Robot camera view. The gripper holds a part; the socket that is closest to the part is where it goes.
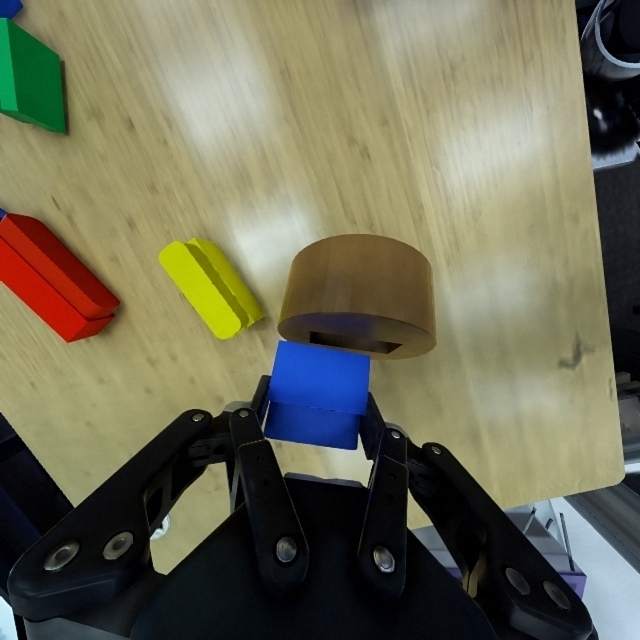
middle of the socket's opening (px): [351, 343]
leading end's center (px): [322, 352]
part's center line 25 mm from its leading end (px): [317, 387]
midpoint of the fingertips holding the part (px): [315, 393]
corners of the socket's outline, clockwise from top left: [308, 330], [403, 344], [387, 354], [309, 342]
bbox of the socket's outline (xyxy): [308, 330, 403, 354]
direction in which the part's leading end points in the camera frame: [0.15, -0.93, 0.35]
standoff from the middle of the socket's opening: 9 mm
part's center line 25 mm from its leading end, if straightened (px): [317, 387]
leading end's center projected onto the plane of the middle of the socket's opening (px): [324, 340]
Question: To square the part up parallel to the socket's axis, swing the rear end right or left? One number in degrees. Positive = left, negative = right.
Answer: -1
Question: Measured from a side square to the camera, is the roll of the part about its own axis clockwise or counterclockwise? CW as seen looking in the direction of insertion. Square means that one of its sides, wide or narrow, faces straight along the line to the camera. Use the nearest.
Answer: clockwise
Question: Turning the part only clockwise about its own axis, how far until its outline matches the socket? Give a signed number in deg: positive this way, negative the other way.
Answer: -5
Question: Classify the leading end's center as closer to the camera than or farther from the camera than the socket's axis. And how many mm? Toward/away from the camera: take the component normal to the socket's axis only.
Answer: Can't tell exactly from this view: probably between 7 mm closer and 5 mm farther. I'd look again from closer, or from another side.
